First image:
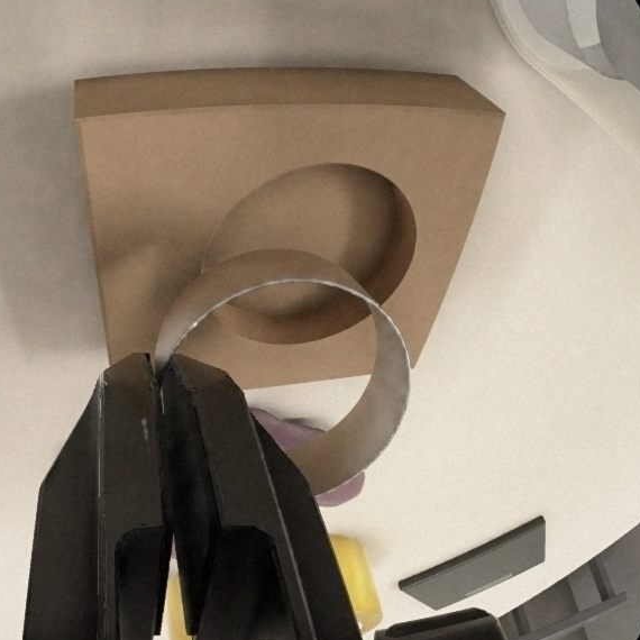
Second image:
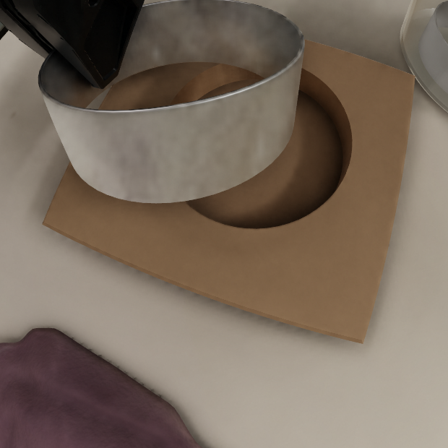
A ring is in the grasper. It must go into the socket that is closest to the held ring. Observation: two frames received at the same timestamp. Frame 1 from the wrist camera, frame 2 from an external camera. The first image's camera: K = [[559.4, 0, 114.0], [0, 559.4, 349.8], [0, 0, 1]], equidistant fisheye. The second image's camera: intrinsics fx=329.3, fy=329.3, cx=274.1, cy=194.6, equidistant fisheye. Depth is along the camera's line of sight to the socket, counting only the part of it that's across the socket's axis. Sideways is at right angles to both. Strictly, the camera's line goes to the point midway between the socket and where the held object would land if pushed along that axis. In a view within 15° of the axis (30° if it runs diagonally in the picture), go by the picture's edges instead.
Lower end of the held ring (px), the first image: [271, 361]
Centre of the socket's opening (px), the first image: [313, 264]
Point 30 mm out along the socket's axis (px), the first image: [362, 369]
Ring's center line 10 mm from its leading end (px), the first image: [280, 385]
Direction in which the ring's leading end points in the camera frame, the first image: [0.06, -0.44, 0.89]
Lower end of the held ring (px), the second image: [178, 113]
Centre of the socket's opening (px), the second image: [255, 131]
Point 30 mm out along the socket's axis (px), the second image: [254, 50]
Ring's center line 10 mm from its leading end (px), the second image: [172, 70]
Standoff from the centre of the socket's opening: 17 mm
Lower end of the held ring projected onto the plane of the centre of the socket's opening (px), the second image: [192, 149]
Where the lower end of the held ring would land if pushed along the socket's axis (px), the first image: [251, 303]

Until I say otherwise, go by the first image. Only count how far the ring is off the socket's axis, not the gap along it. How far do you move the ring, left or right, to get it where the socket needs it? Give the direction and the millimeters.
16 mm right

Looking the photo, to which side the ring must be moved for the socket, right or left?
Right

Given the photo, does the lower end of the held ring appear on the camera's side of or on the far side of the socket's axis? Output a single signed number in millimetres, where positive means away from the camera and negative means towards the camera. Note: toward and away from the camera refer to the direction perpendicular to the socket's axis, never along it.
+4

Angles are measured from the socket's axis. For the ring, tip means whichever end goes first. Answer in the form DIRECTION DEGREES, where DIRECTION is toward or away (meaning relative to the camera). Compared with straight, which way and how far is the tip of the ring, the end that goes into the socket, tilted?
away 21.8

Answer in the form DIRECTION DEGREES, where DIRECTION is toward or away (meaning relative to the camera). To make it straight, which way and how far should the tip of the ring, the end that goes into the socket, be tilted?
toward 21.8

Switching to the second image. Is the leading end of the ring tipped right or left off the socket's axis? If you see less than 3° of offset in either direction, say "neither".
Left

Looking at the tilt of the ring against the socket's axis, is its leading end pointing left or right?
Left
